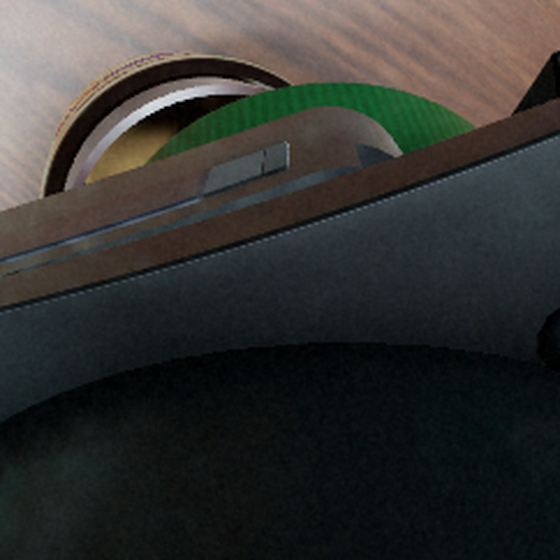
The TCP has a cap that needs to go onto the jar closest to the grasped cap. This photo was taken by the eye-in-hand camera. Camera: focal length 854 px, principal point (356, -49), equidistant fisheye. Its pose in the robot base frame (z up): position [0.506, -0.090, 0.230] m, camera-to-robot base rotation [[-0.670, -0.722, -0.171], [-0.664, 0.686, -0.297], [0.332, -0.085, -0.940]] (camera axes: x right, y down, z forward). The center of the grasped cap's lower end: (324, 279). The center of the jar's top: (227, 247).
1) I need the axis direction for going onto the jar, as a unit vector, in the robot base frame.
[0.00, 0.00, -1.00]
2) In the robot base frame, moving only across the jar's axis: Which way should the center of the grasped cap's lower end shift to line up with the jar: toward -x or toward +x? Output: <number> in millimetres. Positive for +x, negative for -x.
8
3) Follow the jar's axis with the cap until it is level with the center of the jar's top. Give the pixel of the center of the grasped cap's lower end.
(286, 244)
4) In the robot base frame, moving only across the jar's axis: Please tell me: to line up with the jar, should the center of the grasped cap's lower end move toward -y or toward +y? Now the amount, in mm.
8 mm +y
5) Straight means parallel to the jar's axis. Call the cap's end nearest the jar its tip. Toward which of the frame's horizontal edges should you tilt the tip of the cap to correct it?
Toward the bottom edge
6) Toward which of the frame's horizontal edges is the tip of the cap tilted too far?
Toward the top edge
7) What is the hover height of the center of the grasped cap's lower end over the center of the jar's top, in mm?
23
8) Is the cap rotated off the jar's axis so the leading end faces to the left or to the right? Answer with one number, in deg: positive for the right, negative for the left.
10
